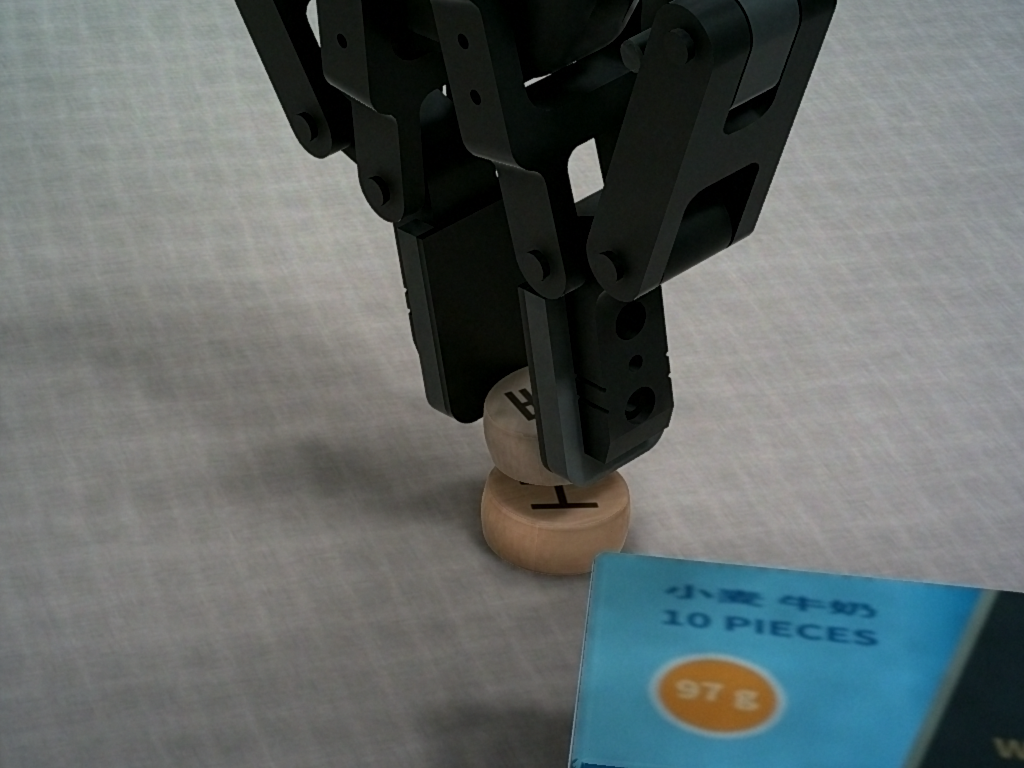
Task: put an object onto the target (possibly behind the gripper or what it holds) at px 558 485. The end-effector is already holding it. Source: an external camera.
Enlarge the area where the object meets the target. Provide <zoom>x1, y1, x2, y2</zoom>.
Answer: <zoom>430, 360, 700, 630</zoom>
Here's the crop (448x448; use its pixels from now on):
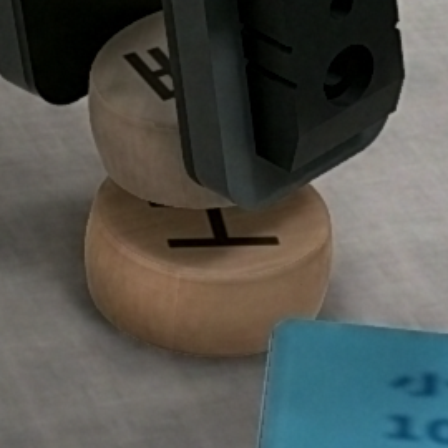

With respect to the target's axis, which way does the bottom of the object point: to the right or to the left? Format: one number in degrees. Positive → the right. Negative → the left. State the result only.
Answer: 11

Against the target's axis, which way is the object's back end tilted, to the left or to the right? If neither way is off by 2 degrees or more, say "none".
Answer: Left

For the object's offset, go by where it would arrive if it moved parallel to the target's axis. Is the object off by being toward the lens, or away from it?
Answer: Away from the lens, 5.1 mm.
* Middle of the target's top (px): (212, 207)
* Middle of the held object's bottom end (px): (218, 145)
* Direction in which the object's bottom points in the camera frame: [0.12, 0.85, 0.52]
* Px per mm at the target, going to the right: 9.8
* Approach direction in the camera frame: [-0.07, 0.85, 0.53]
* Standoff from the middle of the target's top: 4.2 mm
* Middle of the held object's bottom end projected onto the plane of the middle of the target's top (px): (215, 180)
